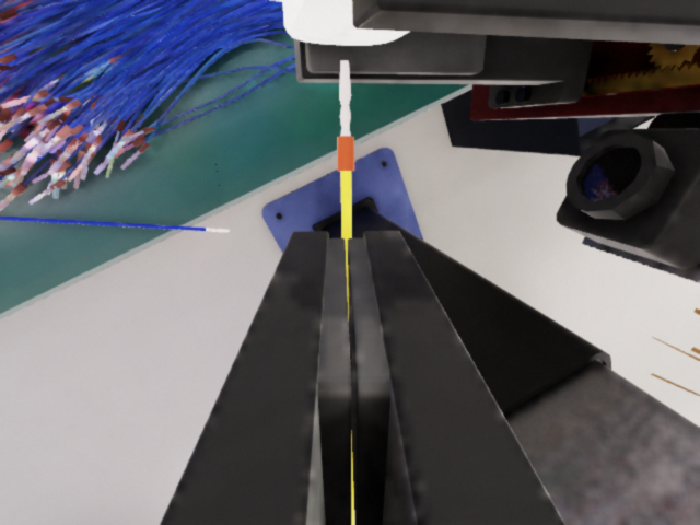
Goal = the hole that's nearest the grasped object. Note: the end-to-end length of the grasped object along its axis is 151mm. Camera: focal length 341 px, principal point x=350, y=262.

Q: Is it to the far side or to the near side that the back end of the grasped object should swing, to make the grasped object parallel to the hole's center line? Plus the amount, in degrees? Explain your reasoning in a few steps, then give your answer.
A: Leading end at x=344, y=61
30 mm back along its center line: x=346, y=239
If it were straight, that would be at x=347, y=233
The difference has a component of 7.0 px to the near side
At about 1.51 px/mm, that's 7.0 / 1.51 = 4.6 mm
Its back end leans asin(4.6 / 30) = 9° that way, so its leading end points to the far side
=> Far side, 9 degrees
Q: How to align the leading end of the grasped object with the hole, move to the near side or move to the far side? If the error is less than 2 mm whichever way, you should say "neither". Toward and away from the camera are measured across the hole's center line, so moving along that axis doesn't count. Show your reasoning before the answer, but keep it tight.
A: Leading end at x=344, y=61, hole at x=344, y=36
Gap along the axis ≈ 3.5 mm
Pushed straight in, it lands at x=344, y=37
Its miss has a component of 1.0 px to the far side
Scale that way ≈ 1.54 px/mm
Offset = 1.0 / 1.54 = 0.6 mm
=> neither
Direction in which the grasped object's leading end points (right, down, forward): [-0.01, -0.98, -0.22]
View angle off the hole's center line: 78 degrees
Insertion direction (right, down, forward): [-0.01, -0.93, -0.36]
